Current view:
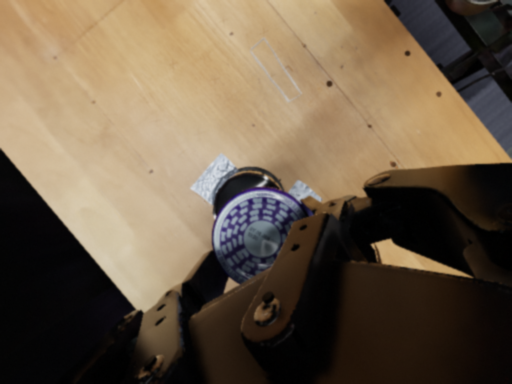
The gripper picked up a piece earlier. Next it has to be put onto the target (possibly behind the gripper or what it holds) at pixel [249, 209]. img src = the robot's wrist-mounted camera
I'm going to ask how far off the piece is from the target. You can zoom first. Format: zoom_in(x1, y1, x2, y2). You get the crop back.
zoom_in(150, 90, 370, 310)
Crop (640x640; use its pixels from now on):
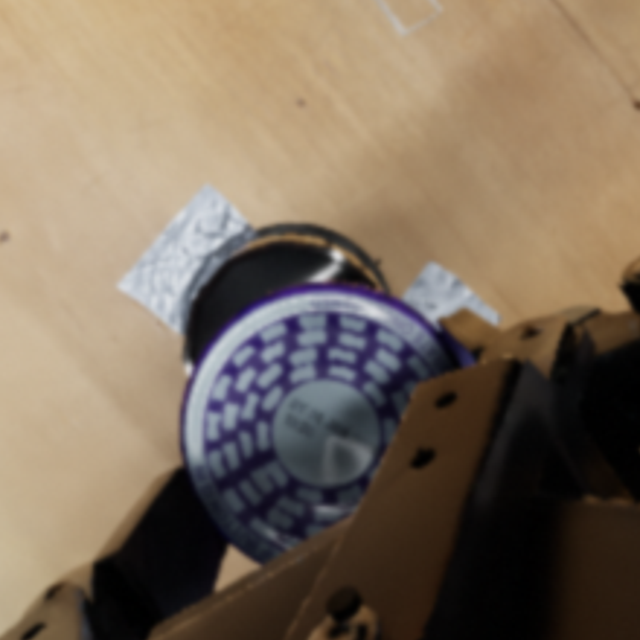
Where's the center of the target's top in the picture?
(289, 346)
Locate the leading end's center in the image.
(327, 425)
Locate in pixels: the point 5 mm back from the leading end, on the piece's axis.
(326, 430)
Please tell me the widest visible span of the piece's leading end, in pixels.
292
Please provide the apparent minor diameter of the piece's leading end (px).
283
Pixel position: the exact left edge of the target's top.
(181, 347)
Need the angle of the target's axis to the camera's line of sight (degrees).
5
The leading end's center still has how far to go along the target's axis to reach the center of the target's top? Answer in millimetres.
Unclear from nearly end-on: roughly 19 to 35 mm. A look from the side would help.
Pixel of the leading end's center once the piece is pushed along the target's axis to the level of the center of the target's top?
(322, 402)
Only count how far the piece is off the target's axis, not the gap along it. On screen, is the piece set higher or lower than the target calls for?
lower
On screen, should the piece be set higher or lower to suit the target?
higher
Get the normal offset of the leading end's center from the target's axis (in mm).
18.4
